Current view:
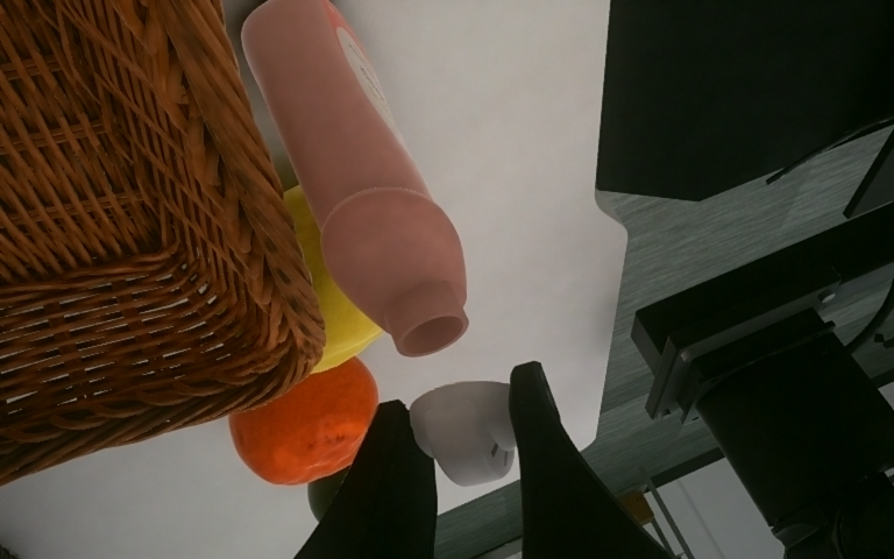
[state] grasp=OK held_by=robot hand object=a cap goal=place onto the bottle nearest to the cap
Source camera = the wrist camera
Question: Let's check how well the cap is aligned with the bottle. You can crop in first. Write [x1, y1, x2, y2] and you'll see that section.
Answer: [320, 259, 620, 559]
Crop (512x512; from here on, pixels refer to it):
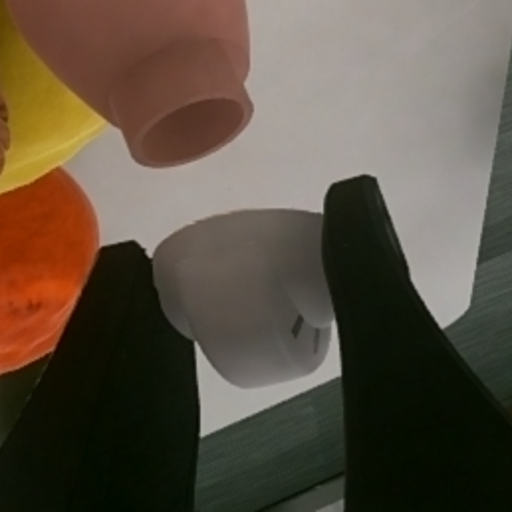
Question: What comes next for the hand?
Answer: Swing the cap's back end 16° right, pivoting on its leading end. Shift the cap 8 mm closer to the camera. Then push it straight on.
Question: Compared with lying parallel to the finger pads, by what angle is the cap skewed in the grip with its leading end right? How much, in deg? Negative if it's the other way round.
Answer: 2
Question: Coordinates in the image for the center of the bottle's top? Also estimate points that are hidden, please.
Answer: (192, 131)
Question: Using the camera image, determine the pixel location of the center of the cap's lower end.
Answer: (250, 245)
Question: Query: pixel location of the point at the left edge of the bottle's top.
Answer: (131, 158)
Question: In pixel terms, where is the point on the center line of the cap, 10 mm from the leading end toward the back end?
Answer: (259, 313)
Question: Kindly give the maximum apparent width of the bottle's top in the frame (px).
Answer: 134
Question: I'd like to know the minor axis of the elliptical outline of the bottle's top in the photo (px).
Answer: 60
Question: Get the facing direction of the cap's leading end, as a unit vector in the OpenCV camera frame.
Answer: [-0.10, -0.85, 0.52]
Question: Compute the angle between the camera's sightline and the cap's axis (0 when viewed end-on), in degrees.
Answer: 68
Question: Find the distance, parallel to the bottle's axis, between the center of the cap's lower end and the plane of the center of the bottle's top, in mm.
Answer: 16 mm
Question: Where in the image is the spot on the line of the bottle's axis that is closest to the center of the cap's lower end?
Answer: (235, 228)
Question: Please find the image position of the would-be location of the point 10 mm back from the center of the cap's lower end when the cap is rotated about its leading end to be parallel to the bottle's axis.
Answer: (278, 307)
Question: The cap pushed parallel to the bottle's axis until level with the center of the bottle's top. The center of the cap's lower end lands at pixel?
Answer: (208, 150)
